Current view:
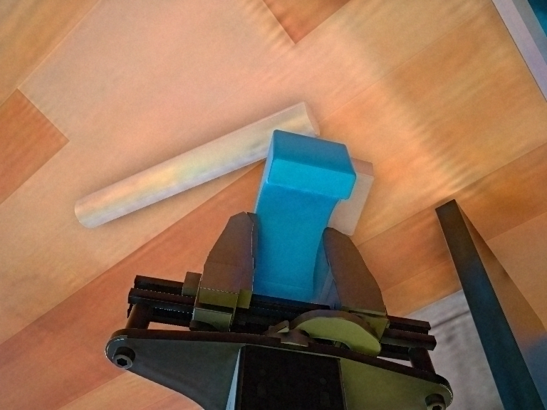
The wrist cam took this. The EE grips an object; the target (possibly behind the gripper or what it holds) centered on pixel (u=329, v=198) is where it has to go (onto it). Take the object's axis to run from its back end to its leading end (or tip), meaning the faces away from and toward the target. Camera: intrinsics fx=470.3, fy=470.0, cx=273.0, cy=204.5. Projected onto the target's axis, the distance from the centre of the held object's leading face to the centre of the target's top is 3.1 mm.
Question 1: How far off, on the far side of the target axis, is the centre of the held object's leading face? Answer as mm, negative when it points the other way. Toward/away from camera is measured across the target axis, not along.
+2.4

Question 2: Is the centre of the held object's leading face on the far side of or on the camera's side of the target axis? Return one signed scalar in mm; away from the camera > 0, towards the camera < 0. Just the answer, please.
+2.4

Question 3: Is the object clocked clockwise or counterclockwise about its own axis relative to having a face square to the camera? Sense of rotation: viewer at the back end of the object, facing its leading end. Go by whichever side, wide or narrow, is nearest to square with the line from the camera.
Clockwise

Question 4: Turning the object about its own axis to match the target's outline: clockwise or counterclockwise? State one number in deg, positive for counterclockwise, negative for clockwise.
+1

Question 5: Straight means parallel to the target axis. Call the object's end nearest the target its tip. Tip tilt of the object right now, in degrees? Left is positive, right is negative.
+7°

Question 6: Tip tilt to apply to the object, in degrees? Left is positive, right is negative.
-7°

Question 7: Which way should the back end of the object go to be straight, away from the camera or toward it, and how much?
Away from the camera, 2 degrees.

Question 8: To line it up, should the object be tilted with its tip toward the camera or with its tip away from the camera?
Tilt it 2° with its tip toward the camera.

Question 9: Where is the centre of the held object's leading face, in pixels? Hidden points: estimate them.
(291, 202)

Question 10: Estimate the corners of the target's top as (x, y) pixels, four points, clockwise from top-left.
(303, 158), (375, 176), (353, 236), (287, 220)

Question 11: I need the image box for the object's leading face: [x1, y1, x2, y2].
[243, 127, 346, 267]

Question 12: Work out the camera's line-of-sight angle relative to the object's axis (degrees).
28

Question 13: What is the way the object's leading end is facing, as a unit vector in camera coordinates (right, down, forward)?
[0.01, -0.48, 0.88]

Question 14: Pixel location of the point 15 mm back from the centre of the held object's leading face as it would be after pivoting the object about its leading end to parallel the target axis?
(288, 221)

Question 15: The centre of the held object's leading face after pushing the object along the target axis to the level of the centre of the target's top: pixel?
(292, 199)

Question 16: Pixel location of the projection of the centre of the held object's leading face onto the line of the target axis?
(329, 202)
